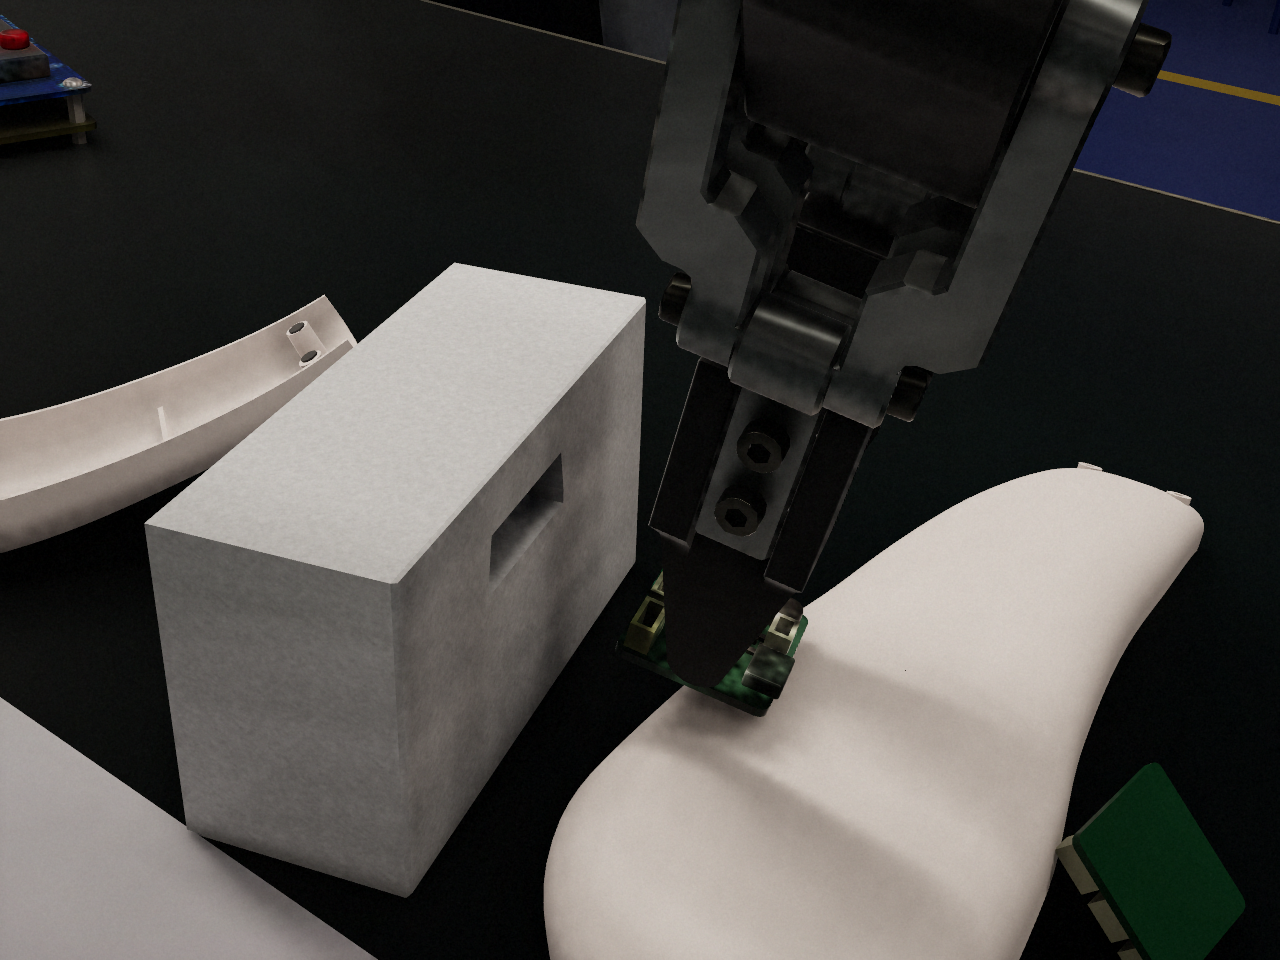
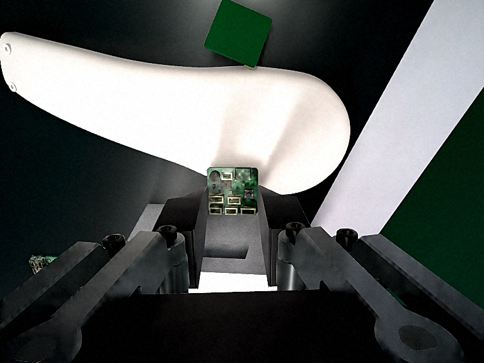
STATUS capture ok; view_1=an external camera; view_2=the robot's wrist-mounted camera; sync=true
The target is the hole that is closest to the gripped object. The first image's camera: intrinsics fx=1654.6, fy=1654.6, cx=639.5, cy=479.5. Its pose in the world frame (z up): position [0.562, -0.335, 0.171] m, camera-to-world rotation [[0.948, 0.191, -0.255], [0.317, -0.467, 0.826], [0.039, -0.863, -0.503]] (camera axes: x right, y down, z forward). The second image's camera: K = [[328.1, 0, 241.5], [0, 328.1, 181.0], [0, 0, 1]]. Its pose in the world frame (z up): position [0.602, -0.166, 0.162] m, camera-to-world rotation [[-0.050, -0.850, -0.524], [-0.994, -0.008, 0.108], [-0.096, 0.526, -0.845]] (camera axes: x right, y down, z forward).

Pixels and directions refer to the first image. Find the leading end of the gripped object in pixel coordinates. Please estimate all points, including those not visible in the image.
(645, 592)
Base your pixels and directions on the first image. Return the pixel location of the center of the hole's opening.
(527, 520)
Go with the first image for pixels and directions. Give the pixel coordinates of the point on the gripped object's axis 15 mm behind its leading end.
(740, 633)
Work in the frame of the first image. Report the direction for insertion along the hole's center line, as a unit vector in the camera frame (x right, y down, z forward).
[-0.94, -0.20, 0.28]
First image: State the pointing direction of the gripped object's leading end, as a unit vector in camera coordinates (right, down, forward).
[-0.91, -0.38, 0.15]
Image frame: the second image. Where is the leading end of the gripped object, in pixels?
(233, 214)
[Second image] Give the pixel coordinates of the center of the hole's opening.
(220, 250)
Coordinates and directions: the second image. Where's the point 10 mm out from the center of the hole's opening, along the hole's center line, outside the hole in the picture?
(219, 236)
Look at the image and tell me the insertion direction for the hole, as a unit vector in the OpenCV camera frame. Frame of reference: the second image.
[0.02, 0.85, 0.53]
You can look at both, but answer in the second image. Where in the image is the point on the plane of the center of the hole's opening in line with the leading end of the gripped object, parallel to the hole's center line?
(234, 247)
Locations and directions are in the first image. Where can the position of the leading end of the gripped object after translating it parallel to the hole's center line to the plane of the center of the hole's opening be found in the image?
(509, 560)
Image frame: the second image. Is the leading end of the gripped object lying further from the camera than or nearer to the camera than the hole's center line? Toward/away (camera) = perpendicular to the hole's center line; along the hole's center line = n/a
further
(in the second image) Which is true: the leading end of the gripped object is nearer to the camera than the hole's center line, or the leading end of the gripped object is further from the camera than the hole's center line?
further
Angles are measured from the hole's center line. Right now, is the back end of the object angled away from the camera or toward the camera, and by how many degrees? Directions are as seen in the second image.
Away from the camera, 13 degrees
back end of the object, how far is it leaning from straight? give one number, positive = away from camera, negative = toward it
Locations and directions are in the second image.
+13°
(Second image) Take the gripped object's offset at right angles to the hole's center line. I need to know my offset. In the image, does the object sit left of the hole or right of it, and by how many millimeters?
Right of it, 7.3 mm
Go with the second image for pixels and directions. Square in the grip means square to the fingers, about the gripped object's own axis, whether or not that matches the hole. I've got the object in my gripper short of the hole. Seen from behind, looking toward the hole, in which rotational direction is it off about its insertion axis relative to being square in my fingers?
Clockwise
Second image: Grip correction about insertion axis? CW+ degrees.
-7°
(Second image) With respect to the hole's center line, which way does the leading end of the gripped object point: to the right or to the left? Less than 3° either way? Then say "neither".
neither
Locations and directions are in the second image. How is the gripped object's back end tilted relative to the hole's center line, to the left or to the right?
right
